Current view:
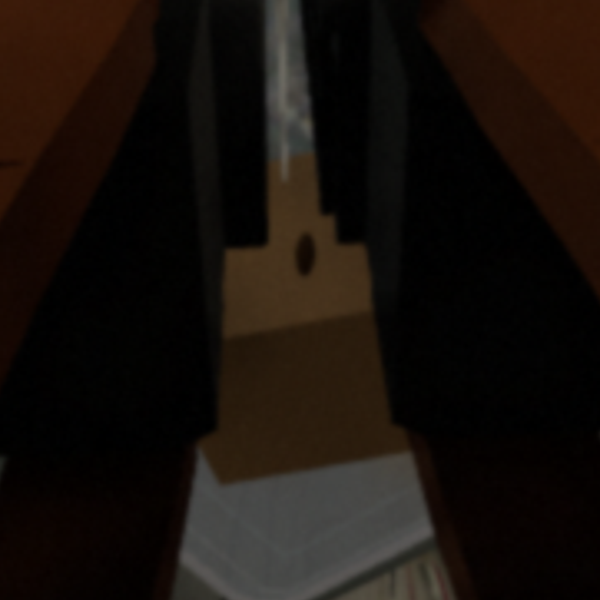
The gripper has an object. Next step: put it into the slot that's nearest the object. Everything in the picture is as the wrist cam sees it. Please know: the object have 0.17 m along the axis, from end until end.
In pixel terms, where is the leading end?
[285, 183]
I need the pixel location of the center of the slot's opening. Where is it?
[305, 254]
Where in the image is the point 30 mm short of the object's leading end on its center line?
[281, 38]
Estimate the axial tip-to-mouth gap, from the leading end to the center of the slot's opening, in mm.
15 mm
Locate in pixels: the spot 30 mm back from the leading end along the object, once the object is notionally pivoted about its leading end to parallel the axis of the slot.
[238, 41]
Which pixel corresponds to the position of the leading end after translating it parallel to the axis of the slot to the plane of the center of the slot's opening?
[304, 243]
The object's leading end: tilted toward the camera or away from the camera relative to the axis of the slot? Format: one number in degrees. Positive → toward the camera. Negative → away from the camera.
-4
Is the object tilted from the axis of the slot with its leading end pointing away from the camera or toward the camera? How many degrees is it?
Away, 4 degrees
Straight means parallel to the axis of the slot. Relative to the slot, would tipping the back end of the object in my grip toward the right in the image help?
No
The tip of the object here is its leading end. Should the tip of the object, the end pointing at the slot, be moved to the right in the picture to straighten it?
Yes
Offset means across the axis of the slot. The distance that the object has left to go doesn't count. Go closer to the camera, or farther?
Closer.
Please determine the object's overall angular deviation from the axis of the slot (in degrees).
12 degrees
